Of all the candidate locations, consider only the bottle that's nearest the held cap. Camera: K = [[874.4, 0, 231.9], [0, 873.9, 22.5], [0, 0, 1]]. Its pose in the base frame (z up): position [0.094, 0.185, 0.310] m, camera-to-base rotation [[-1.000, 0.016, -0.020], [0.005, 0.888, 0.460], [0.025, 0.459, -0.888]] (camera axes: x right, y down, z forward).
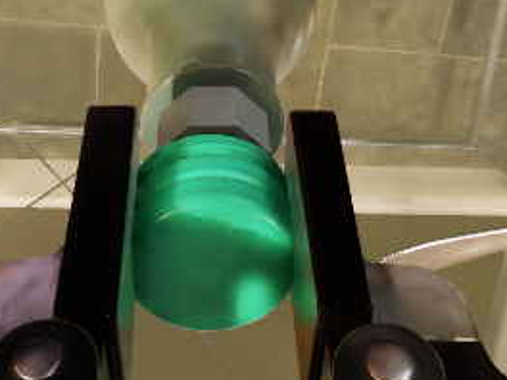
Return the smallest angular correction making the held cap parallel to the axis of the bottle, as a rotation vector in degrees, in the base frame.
[1, 1, 0]

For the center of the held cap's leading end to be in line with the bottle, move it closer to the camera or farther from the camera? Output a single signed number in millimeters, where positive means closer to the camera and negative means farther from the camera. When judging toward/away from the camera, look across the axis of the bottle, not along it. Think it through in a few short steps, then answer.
Leading end at (208, 200), bottle at (213, 173)
Gap along the axis ≈ 8.8 mm
Pushed straight on, it lands at (208, 165)
Its miss has a component of 8.0 px closer to the camera
Scale that way ≈ 4.92 px/mm
Offset = 8.0 / 4.92 = 1.6 mm
=> -1.6

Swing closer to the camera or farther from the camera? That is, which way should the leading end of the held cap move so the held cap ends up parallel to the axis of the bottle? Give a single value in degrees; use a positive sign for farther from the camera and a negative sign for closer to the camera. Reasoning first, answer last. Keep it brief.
If it were straight, the held cap would be seen about 39° from end-on
It's seen about 39° from end-on
Its tail end leans 39 - 39 = 0°
=> 0

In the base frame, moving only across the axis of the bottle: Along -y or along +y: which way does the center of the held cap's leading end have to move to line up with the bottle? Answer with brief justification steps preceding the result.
Move right ≈ 0.7 mm, along [-1.00, 0.01, 0.00]
Move farther from the camera ≈ 1.6 mm, along [0.01, 1.00, 0.00]
y: 0.7 × 0.01 + 1.6 × 1.0 = 1.6 mm
=> +y

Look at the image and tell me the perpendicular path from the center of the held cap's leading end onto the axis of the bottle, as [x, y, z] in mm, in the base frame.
[-0.7, 1.6, 0.0]
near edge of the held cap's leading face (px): (208, 132)
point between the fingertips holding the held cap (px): (212, 150)
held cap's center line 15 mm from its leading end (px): (211, 269)
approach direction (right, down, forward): [-0.03, -0.46, 0.89]
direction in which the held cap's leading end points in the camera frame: [-0.05, -0.47, 0.88]
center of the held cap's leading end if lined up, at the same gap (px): (213, 208)
